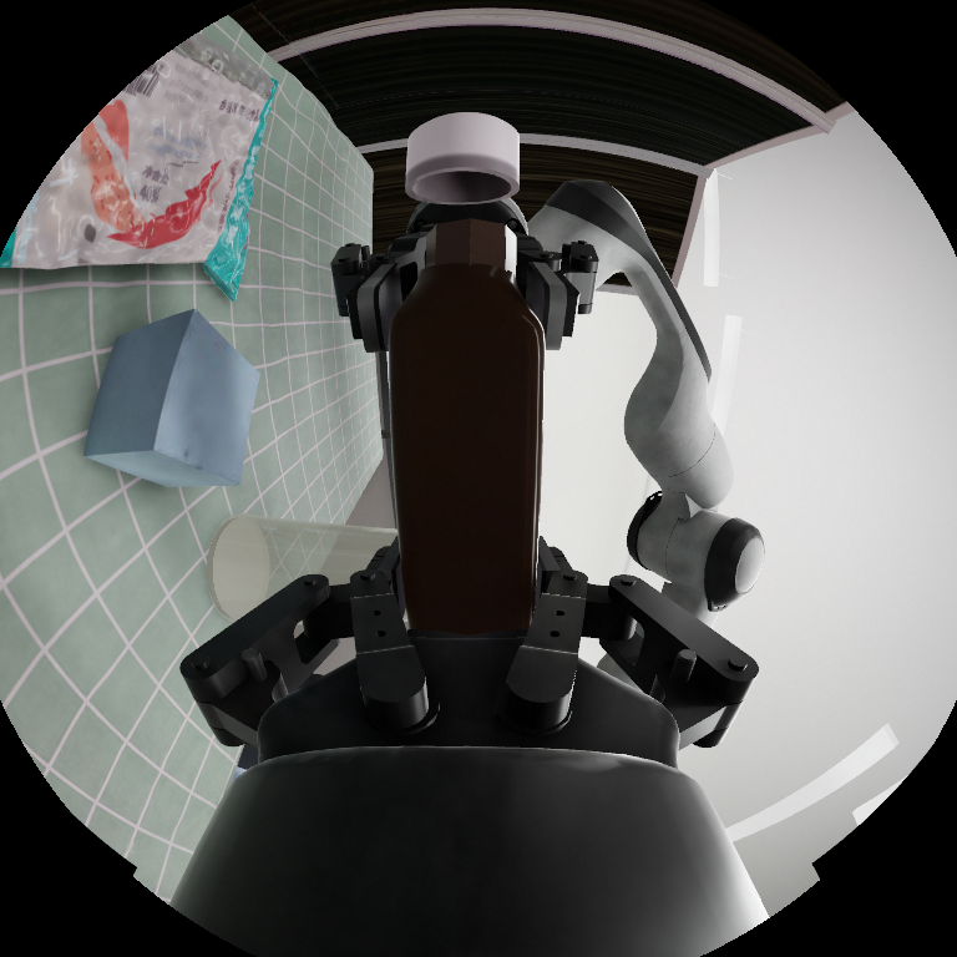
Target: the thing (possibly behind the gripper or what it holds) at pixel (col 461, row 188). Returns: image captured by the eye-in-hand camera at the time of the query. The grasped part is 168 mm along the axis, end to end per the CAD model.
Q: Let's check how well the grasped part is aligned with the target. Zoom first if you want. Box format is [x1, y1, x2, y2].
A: [260, 90, 680, 510]
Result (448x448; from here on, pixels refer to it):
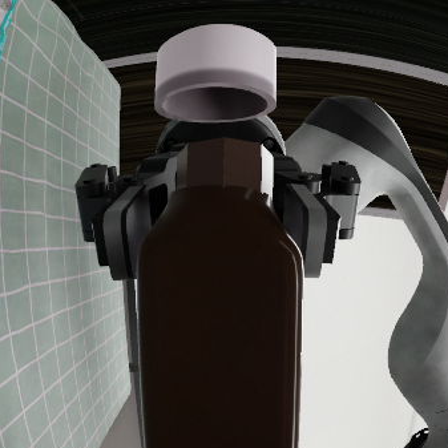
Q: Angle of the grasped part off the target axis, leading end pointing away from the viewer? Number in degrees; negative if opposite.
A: 8
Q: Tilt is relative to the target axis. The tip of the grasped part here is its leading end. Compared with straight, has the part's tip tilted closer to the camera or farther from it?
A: Farther from the camera.
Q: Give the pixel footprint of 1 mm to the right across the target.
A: 3.3
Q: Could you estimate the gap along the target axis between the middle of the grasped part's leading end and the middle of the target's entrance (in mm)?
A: 16 mm
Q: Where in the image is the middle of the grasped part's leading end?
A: (225, 154)
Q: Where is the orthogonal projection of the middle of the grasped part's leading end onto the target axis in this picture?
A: (215, 150)
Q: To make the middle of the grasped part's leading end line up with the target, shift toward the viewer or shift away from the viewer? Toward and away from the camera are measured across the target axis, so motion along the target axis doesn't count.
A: toward
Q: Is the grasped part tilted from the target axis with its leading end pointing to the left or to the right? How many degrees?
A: right, 1 degree
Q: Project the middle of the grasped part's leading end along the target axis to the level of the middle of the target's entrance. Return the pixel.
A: (224, 111)
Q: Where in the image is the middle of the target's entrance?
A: (215, 105)
